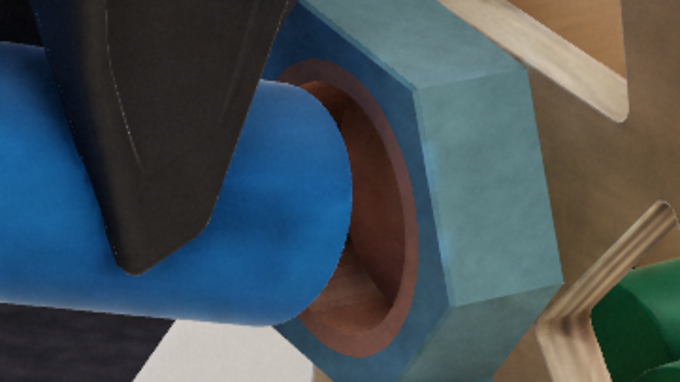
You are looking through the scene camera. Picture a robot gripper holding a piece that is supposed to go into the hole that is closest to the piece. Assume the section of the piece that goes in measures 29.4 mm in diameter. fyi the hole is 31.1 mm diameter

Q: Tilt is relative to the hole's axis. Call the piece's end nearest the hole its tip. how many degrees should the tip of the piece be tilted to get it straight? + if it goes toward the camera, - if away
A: +13°
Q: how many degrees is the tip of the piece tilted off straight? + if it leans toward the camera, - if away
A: -13°
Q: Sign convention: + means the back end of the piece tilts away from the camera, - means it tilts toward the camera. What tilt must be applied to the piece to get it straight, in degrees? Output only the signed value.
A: +13
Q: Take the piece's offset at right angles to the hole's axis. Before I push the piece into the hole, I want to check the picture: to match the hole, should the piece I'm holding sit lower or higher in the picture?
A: lower
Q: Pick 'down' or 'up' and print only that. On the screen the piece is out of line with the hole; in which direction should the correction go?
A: down
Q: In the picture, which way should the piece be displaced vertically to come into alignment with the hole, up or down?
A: Down
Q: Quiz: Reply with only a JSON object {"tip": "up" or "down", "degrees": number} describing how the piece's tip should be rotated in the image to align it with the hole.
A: {"tip": "up", "degrees": 14}
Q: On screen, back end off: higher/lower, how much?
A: Higher, 14°
